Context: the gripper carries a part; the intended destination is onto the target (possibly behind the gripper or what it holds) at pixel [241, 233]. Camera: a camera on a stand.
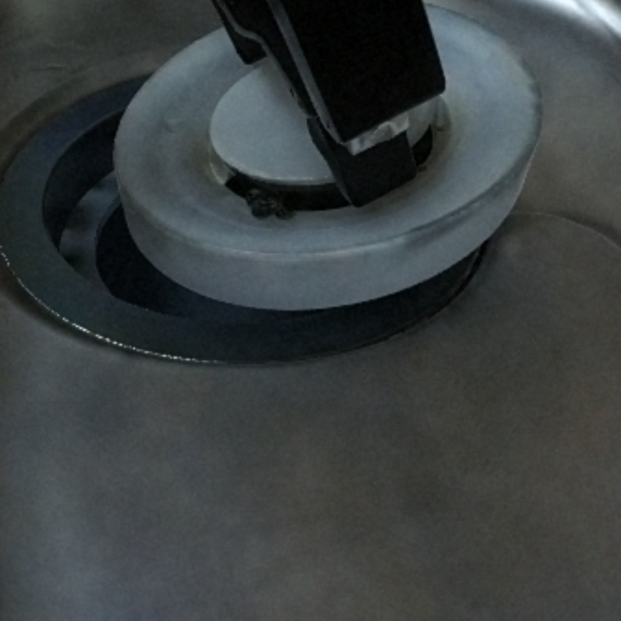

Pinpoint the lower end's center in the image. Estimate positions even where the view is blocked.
(320,143)
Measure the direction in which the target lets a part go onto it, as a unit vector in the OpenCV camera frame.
[-0.04, 0.64, 0.77]
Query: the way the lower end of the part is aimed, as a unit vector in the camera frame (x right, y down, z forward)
[0.21, 0.54, 0.81]
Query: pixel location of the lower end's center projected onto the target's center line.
(243,123)
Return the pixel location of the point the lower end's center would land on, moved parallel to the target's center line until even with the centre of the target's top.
(309,255)
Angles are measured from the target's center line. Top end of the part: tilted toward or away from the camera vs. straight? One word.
toward
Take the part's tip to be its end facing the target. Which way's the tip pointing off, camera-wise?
Away from the camera.
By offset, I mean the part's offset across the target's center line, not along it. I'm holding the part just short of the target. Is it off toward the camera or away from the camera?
It's off toward the camera.
